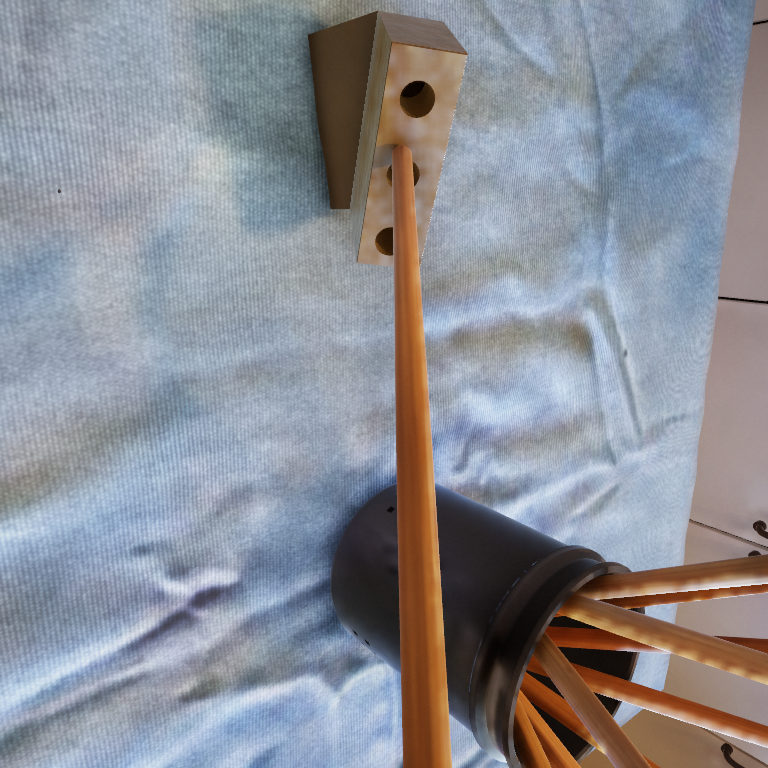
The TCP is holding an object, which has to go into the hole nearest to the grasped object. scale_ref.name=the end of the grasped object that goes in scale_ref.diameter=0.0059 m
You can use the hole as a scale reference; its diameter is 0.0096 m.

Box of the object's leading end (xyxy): [391, 142, 411, 160]
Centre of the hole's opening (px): (403, 175)
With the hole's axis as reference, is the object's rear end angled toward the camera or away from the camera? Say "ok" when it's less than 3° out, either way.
Away
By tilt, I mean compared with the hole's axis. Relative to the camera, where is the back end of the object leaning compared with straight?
Away from the camera
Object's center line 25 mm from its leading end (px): (404, 210)
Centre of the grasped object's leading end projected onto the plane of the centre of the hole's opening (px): (401, 150)
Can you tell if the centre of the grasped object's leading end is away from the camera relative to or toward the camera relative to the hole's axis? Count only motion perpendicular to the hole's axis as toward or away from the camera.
Toward
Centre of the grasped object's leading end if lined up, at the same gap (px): (403, 176)
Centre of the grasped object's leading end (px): (401, 151)
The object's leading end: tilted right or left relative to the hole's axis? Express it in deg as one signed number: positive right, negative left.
9
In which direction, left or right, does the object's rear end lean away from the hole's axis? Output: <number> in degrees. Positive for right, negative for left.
-9
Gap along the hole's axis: 0.7 mm
